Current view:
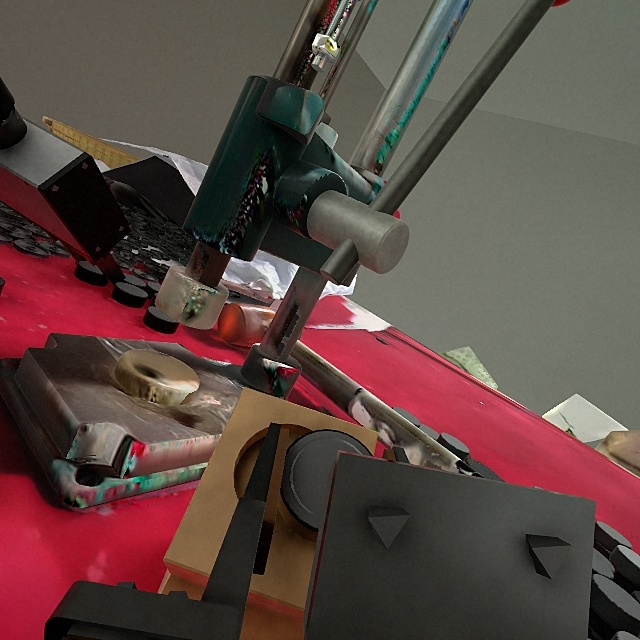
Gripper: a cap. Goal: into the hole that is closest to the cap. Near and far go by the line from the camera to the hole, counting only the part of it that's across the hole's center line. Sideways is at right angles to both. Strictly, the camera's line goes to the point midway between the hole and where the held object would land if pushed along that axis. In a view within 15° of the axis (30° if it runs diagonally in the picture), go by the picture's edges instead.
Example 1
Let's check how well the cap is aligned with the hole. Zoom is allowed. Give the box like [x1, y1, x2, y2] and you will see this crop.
[120, 280, 480, 640]
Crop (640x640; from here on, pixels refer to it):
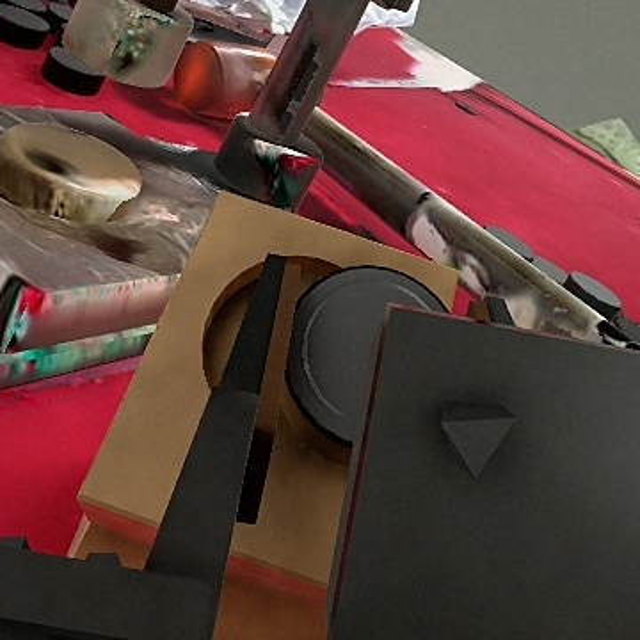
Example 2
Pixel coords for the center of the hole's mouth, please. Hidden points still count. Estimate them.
(298,343)
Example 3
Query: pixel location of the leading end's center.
(362,376)
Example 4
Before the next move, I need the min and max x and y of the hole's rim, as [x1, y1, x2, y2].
[201, 255, 391, 447]
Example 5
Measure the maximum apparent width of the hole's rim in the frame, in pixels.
192
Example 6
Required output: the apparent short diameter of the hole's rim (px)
188
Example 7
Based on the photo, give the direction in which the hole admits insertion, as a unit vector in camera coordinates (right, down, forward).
[-0.17, 0.62, 0.76]
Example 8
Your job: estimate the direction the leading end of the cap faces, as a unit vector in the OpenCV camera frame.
[-0.16, 0.64, 0.75]
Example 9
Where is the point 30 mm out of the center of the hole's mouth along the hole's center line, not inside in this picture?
(318,283)
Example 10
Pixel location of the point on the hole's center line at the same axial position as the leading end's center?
(299,341)
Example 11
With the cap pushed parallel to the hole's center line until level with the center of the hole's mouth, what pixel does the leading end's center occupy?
(361,378)
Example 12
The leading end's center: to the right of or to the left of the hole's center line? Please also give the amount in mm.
14.3 mm right
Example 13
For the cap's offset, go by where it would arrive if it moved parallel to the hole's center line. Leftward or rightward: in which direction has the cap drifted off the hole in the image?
Rightward
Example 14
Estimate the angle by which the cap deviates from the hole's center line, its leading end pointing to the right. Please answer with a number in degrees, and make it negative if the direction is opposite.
0.6
